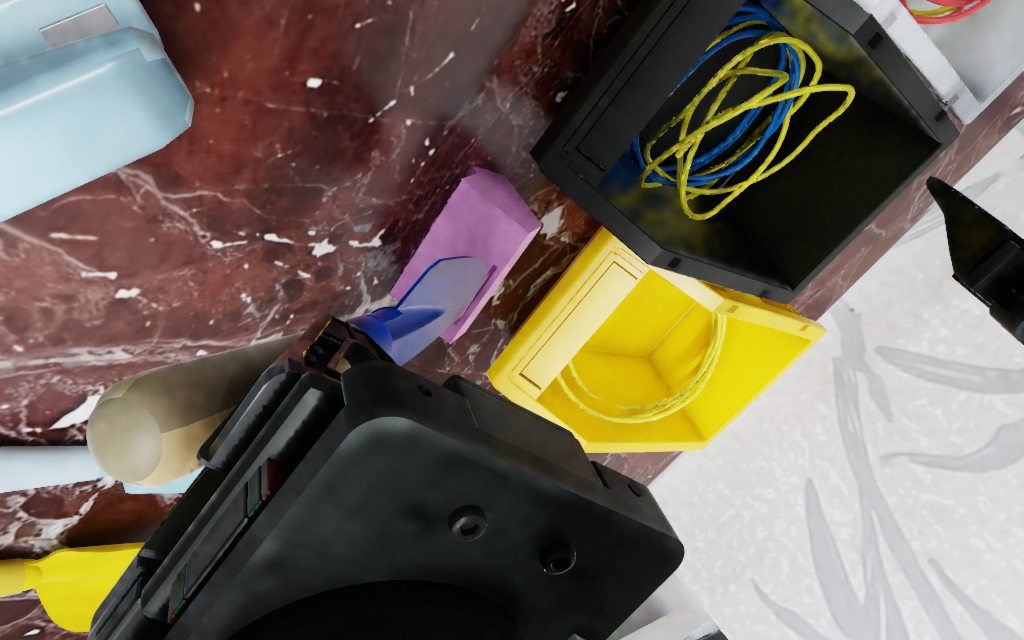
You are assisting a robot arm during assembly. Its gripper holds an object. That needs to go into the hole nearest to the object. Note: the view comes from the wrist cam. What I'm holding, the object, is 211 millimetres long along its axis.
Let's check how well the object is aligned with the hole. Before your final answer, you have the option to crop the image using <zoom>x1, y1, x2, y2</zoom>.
<zoom>250, 190, 510, 450</zoom>
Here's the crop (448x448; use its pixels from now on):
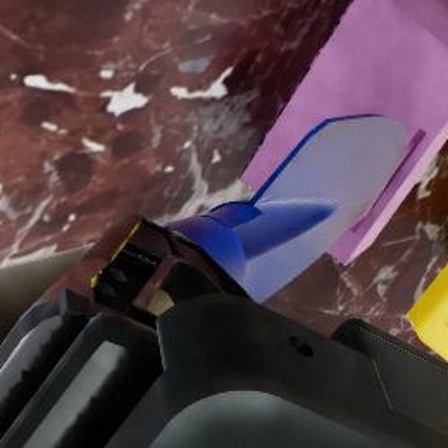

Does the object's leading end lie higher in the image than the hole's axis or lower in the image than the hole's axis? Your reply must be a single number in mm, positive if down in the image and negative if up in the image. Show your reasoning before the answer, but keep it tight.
Leading end at (372, 198), hole at (385, 181)
Gap along the axis ≈ 9.9 mm
Pushed straight in, it lands at (387, 188)
Its miss has a component of 6.7 px down in the image
Scale that way ≈ 3.67 px/mm
Offset = 6.7 / 3.67 = 1.8 mm
=> 1.8

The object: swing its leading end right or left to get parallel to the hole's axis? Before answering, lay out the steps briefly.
Leading end at (372, 198)
50 mm back along its center line: (301, 220)
If it were straight, that would be at (284, 261)
The difference has a component of 16.8 px right
At about 4.15 px/mm, that's 16.8 / 4.15 = 4.0 mm
Its tail end leans asin(4.0 / 50) = 5° that way, so its leading end points left
=> right

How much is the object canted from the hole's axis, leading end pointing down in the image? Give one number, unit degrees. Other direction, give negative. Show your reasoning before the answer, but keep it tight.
Leading end at (372, 198)
50 mm back along its center line: (301, 220)
If it were straight, that would be at (284, 261)
The difference has a component of 41.0 px up in the image
At about 4.32 px/mm, that's 41.0 / 4.32 = 9.5 mm
Its tail end leans asin(9.5 / 50) = 11° that way, so its leading end points down in the image
=> 11

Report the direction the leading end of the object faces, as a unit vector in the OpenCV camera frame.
[0.25, -0.11, 0.96]

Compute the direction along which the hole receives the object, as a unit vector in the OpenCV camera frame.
[0.34, -0.29, 0.90]

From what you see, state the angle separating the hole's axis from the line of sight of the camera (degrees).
28 degrees

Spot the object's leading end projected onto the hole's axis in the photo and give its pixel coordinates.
(370, 191)

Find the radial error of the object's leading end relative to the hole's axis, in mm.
1.9 mm
